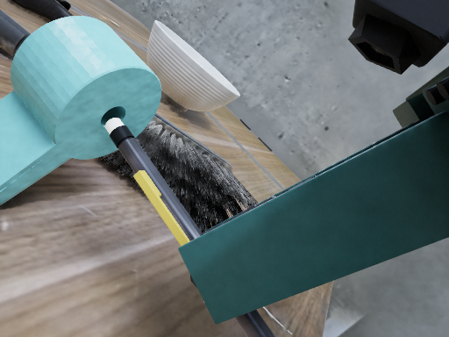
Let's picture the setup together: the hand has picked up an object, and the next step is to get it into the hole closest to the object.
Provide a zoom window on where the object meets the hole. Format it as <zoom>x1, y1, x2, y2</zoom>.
<zoom>80, 70, 180, 170</zoom>
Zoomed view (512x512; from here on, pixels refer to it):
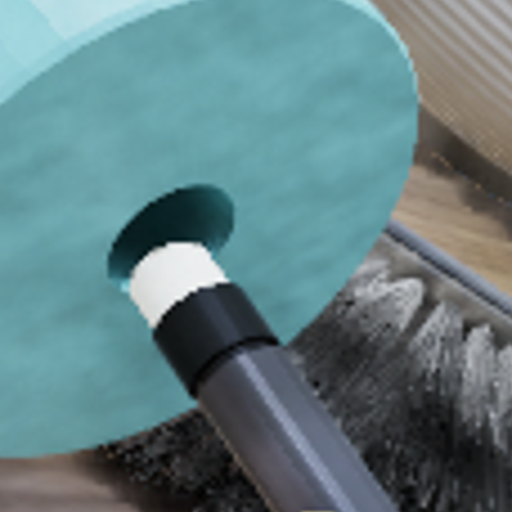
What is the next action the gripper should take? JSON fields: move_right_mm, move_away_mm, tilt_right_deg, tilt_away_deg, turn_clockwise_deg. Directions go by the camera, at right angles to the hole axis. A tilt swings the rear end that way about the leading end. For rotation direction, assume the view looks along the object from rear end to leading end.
{"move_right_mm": 1.7, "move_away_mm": 2.7, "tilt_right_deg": 5, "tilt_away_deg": -3, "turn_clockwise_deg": 0}
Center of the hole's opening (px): [172, 241]
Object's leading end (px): [163, 266]
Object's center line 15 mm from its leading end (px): [273, 423]
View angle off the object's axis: 59.5 degrees
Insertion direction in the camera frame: [-0.66, -0.70, 0.26]
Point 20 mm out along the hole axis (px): [331, 426]
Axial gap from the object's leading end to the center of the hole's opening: 3.0 mm
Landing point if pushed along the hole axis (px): [140, 238]
